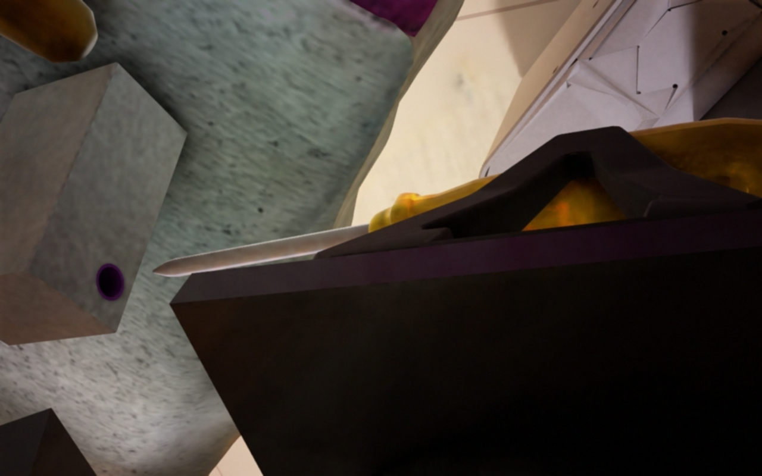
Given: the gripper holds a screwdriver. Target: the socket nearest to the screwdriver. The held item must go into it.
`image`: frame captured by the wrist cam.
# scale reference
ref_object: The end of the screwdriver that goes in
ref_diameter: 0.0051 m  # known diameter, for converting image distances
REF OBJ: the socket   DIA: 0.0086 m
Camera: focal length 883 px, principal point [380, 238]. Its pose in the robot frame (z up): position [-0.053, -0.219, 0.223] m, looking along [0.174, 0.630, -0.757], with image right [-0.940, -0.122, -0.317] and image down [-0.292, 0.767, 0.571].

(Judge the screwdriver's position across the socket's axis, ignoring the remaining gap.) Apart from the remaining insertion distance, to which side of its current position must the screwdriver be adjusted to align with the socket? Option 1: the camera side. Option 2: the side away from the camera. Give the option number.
1

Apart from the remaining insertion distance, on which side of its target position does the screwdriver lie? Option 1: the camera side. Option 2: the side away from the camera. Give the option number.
2

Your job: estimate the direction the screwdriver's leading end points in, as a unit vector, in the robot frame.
[0.86, 0.51, 0.02]

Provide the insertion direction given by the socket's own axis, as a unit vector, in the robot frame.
[0.86, 0.51, 0.00]

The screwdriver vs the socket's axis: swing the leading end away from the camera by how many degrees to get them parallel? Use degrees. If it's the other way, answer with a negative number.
1.2

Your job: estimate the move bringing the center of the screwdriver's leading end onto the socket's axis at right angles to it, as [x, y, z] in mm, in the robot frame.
[0.8, -1.4, 4.7]

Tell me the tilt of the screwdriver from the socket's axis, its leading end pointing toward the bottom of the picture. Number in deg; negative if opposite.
0.6
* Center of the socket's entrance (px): [110, 282]
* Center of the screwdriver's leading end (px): [153, 271]
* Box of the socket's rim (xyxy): [98, 266, 121, 297]
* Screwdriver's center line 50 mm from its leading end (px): [304, 245]
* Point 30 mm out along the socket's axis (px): [193, 269]
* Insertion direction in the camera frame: [-0.87, 0.14, 0.47]
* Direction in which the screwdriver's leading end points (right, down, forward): [-0.88, 0.15, 0.45]
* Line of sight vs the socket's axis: 44.8 deg
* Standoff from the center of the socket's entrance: 11.9 mm
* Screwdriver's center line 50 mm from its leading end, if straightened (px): [302, 247]
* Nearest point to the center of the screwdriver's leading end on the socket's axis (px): [141, 277]
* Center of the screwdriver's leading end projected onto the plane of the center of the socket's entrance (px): [122, 276]
